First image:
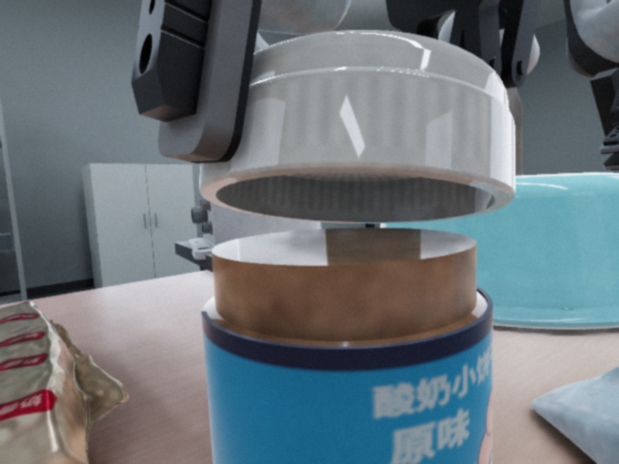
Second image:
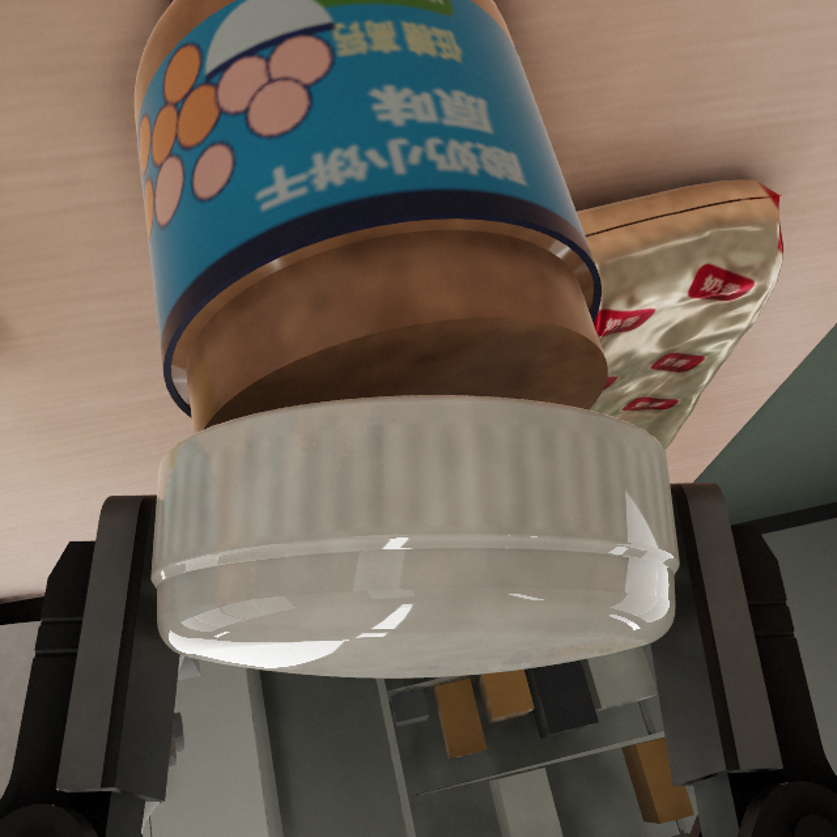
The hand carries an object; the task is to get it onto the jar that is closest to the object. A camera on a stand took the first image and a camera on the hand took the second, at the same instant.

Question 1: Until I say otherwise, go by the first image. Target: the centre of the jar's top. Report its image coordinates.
(340, 240)

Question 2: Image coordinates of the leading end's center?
(349, 206)

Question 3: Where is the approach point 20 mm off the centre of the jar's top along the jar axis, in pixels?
(337, 158)

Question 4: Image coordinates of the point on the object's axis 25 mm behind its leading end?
(352, 106)

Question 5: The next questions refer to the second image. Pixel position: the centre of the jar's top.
(407, 430)

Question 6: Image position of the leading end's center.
(413, 476)

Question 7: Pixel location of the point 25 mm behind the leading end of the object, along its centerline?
(418, 657)

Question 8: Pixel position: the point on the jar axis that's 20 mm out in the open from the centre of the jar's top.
(437, 557)

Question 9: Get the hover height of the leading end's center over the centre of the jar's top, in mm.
8 mm

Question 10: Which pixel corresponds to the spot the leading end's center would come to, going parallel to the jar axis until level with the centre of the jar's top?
(401, 424)

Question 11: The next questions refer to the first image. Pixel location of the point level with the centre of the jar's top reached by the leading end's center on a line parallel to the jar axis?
(350, 240)

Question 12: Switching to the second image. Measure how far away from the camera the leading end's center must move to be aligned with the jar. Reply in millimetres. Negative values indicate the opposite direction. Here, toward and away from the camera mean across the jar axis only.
3

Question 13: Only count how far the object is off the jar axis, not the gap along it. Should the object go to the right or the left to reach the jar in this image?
The right

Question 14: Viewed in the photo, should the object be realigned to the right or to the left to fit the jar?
Right

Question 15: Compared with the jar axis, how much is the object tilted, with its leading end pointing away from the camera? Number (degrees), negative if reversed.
-5

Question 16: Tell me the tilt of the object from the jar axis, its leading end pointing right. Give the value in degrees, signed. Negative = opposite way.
12

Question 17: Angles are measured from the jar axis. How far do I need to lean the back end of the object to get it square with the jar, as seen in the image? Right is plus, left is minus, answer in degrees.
12°

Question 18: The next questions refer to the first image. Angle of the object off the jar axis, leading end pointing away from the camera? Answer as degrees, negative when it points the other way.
-12

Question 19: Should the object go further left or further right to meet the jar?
left

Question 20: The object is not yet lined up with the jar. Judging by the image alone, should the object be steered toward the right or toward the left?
Toward the left

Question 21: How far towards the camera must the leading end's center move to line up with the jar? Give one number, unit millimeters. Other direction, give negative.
-1

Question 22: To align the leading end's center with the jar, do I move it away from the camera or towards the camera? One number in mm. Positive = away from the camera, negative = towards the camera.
1
